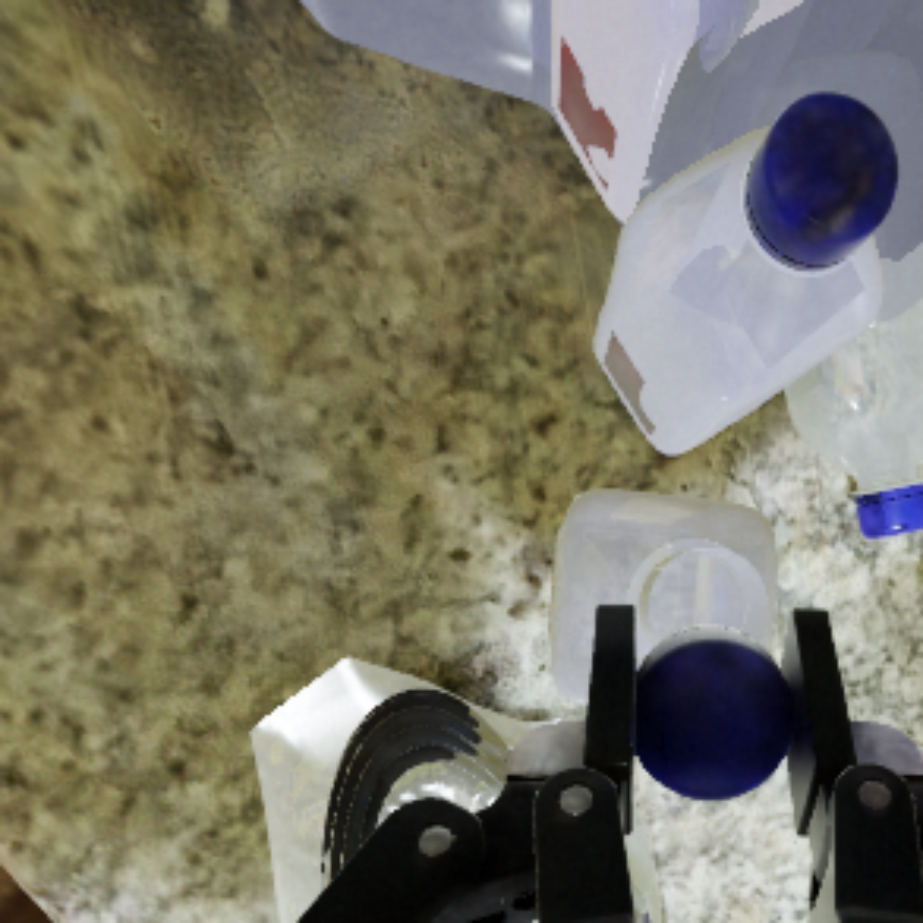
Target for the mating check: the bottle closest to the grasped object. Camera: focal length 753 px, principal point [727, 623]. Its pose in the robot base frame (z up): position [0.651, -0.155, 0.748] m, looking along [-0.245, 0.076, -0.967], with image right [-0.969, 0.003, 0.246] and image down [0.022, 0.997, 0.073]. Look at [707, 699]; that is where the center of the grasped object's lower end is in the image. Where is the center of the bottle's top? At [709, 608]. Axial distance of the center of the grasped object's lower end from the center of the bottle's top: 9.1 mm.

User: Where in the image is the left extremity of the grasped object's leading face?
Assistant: [630, 699]

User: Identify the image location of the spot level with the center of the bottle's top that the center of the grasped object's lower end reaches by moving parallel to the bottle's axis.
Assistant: [698, 692]

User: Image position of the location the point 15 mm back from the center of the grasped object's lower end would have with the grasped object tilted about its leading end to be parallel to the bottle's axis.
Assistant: [726, 713]

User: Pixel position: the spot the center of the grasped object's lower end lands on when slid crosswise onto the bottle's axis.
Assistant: [719, 611]

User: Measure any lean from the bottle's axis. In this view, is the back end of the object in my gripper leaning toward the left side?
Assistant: Yes

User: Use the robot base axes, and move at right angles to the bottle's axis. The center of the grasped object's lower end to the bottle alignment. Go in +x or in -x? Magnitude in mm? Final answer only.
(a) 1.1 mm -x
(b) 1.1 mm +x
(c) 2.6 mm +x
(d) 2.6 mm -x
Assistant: d

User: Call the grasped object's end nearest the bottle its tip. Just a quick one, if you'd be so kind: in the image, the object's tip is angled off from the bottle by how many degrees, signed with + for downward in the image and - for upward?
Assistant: -5°

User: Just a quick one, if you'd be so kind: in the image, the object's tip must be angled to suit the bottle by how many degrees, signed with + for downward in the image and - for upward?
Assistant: +5°

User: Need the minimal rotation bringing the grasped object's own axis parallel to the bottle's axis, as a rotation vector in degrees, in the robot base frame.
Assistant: [5, -10, 0]

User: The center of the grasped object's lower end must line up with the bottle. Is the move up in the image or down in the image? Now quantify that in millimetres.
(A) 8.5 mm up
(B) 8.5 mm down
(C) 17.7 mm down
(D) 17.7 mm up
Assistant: D

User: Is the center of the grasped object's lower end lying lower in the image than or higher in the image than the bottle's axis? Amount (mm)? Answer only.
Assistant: Lower, 17.7 mm

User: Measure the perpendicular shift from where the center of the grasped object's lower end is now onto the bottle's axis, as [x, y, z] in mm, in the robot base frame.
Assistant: [-2.6, -17.7, 0.0]
